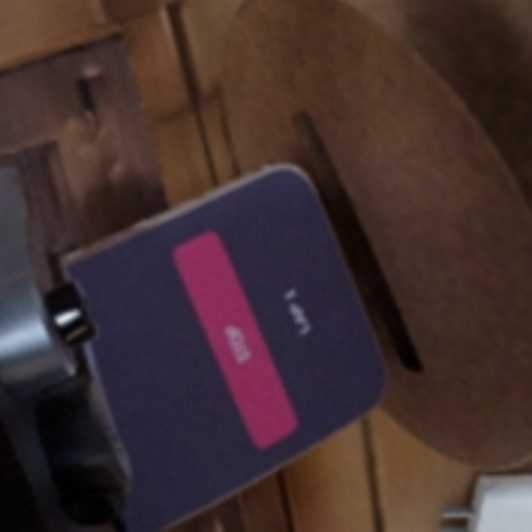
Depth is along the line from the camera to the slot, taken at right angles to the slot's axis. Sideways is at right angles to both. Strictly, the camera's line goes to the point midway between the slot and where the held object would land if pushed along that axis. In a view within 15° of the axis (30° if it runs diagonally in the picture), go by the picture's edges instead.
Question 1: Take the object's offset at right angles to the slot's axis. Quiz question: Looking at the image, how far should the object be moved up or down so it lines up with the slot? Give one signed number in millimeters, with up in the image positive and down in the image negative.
+4.9 mm
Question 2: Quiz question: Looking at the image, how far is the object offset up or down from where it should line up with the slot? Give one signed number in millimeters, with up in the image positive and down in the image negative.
-4.9 mm
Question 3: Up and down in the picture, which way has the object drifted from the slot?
Down
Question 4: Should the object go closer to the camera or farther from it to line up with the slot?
Closer
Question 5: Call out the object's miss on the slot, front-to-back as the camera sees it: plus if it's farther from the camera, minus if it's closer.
+10.3 mm
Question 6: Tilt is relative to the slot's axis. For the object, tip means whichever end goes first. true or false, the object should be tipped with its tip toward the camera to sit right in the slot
true
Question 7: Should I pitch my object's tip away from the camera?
No.
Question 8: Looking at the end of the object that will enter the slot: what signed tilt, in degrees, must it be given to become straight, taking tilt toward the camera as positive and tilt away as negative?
4°
